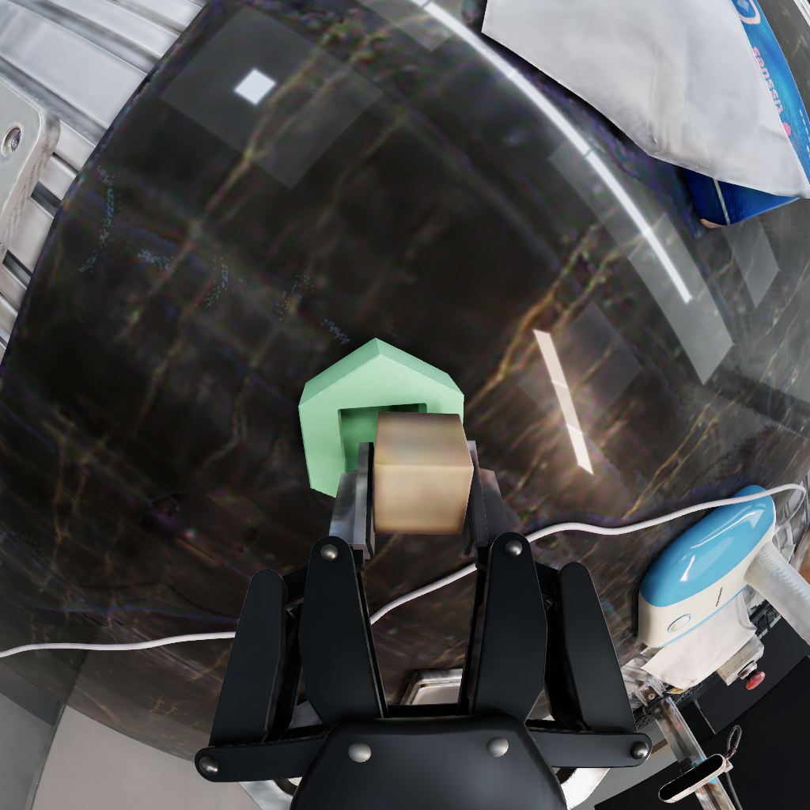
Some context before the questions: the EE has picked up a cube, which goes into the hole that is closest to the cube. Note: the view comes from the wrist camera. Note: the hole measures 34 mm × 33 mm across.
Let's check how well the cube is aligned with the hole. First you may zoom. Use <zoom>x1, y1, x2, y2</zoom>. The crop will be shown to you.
<zoom>300, 300, 550, 550</zoom>
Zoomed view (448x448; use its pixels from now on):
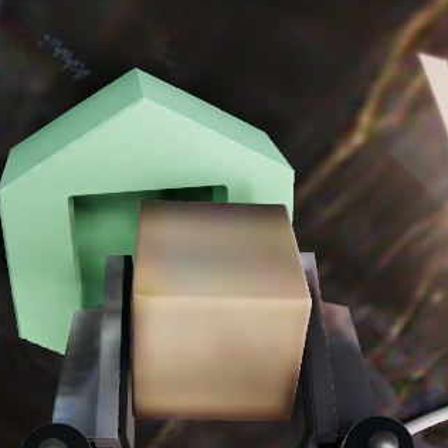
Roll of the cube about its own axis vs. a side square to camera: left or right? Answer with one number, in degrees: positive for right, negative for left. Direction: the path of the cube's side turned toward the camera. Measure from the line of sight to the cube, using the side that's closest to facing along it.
7
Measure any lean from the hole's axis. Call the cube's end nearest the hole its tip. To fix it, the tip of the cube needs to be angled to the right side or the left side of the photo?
It needs to be angled to the left side.
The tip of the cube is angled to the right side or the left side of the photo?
It is angled to the right side.
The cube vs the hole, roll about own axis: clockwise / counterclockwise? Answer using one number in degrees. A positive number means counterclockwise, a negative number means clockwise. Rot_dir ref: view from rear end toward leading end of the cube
-3
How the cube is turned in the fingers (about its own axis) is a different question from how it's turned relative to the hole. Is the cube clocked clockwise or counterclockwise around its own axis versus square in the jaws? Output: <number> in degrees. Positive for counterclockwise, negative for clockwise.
-3
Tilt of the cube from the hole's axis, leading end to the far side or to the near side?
near side
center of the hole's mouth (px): [151, 259]
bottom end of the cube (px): [209, 259]
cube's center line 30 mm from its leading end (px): [216, 350]
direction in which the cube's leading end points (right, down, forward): [-0.01, -0.47, 0.88]
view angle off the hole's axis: 28°
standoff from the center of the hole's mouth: 3.3 mm
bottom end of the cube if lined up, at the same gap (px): [152, 266]
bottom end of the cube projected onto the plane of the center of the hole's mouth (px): [207, 253]
